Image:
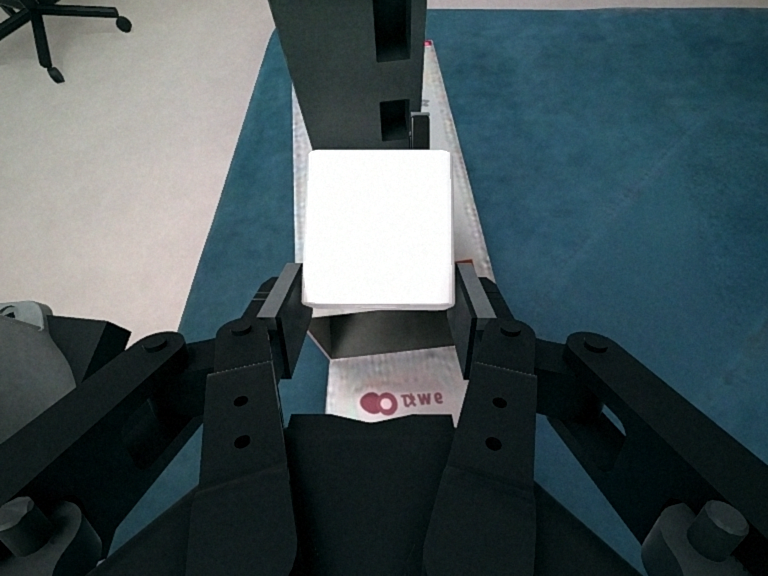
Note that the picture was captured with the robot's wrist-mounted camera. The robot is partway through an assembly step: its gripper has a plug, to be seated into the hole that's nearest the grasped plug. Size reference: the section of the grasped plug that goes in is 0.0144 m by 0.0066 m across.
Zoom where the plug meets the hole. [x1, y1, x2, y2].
[300, 70, 540, 310]
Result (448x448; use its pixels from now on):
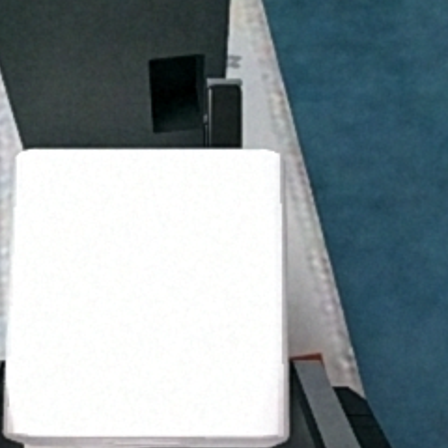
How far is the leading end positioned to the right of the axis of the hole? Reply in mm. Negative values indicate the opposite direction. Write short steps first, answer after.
Leading end at (222, 98), hole at (177, 95)
Gap along the axis ≈ 3.3 mm
Pushed straight in, it lands at (219, 86)
Its miss has a component of 43.6 px to the right
Scale that way ≈ 5.01 px/mm
Offset = 43.6 / 5.01 = 8.7 mm
=> 8.7
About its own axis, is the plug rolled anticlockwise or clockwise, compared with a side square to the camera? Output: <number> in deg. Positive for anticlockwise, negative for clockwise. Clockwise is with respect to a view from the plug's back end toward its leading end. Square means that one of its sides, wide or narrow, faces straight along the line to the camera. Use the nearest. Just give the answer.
-4
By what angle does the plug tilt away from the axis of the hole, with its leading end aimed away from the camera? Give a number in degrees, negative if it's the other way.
-16
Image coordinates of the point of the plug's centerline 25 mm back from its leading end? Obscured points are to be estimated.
(222, 218)
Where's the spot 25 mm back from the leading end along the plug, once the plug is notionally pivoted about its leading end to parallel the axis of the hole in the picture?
(240, 197)
